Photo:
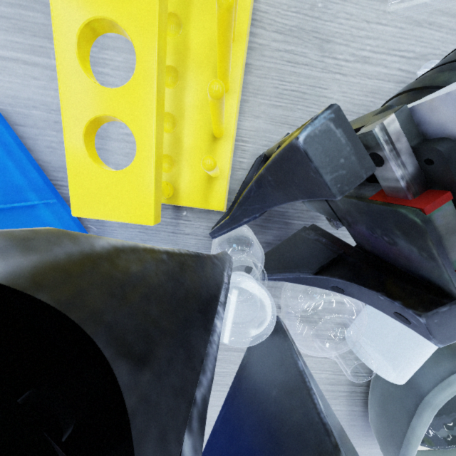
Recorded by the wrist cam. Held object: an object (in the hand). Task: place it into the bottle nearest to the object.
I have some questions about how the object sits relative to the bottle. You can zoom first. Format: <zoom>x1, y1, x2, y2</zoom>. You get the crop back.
<zoom>190, 220, 290, 320</zoom>
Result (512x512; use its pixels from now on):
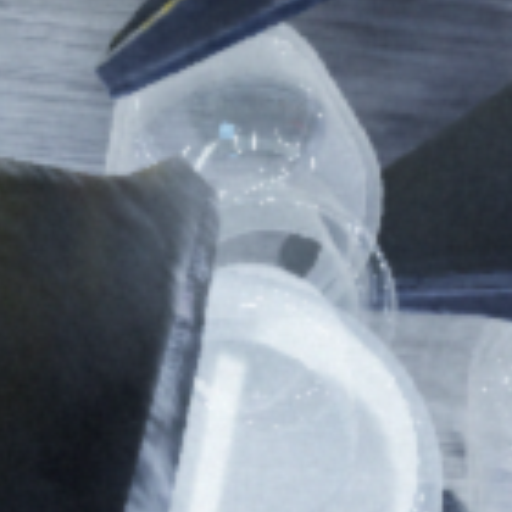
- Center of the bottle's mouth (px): (267, 318)
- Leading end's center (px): (255, 348)
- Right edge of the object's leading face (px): (348, 341)
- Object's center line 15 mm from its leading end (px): (237, 429)
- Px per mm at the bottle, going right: 8.1
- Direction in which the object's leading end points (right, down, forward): [0.19, -0.20, 0.96]
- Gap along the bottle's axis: 6.4 mm
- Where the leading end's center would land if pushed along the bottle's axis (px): (250, 317)
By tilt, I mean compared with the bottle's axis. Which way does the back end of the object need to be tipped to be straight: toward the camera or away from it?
The back end needs to be tipped away from the camera.
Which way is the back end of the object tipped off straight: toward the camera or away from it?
The back end is tipped toward the camera.
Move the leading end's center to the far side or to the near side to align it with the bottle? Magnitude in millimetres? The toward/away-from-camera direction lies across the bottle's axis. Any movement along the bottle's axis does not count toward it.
0.7 mm to the far side
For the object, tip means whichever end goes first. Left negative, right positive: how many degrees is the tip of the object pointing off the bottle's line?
12°
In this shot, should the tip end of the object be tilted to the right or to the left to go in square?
It should be tilted to the left.
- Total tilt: 14°
